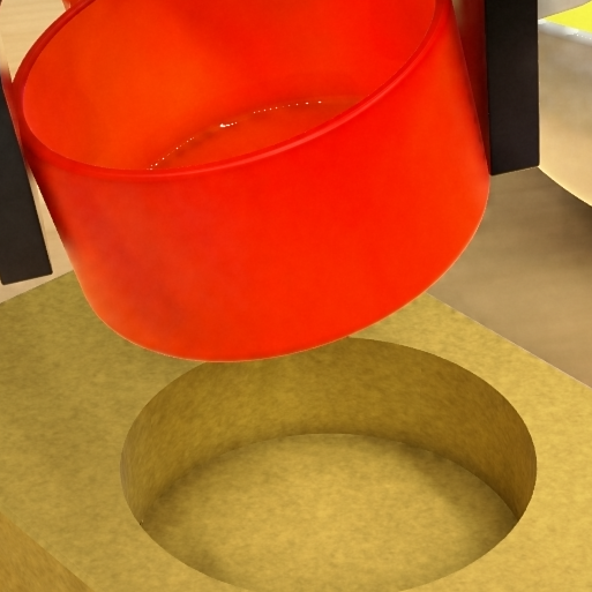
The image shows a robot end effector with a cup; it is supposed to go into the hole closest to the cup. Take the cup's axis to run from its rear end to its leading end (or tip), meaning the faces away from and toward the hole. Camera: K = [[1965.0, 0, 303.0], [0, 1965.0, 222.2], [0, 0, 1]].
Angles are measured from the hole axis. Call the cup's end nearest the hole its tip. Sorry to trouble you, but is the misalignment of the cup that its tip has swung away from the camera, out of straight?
Yes
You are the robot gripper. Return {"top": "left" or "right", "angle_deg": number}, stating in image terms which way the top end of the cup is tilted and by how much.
{"top": "left", "angle_deg": 14}
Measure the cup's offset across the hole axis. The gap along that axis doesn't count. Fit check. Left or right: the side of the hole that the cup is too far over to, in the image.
Left
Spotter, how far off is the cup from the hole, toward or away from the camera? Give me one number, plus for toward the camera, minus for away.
-7.2 mm
